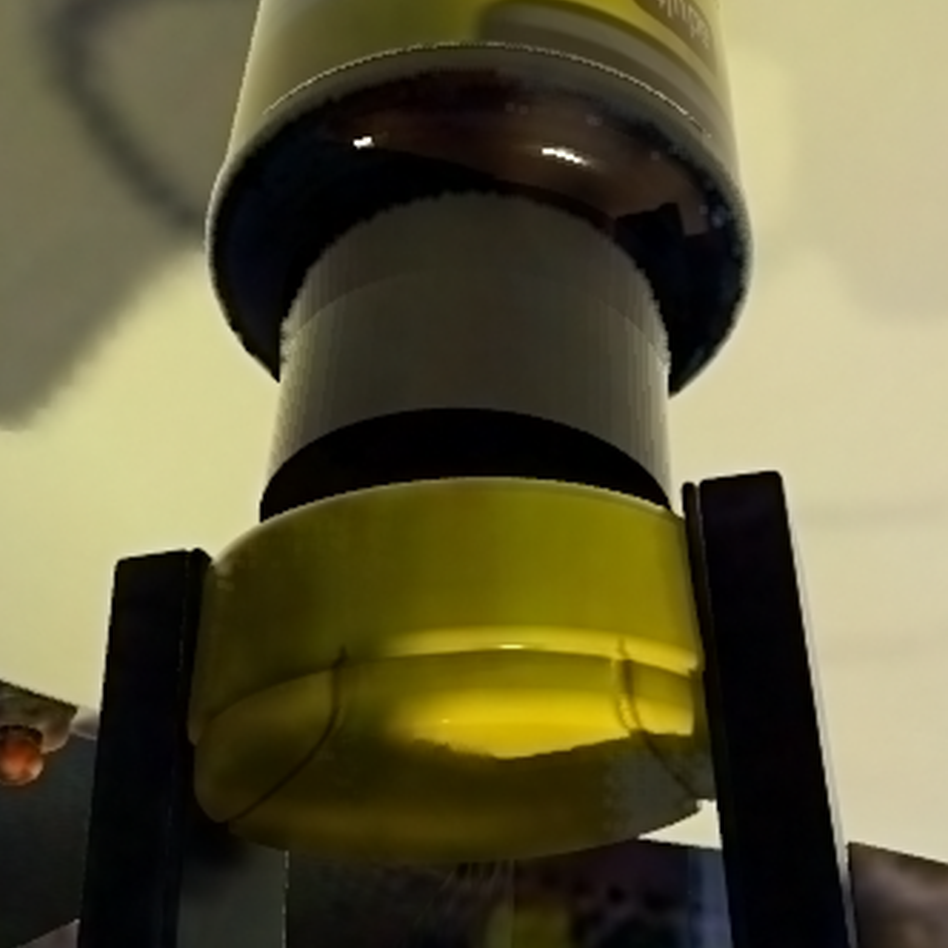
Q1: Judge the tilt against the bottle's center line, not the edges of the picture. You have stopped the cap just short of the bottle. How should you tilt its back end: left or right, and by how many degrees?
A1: Left, 5.4°

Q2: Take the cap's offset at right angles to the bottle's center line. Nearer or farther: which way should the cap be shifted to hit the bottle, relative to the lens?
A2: Nearer

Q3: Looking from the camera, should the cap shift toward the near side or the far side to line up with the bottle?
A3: Near side

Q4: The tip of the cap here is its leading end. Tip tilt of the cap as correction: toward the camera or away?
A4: As correction, the tip should be tilted 8.1° away from the camera.

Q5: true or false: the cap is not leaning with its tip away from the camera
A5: true
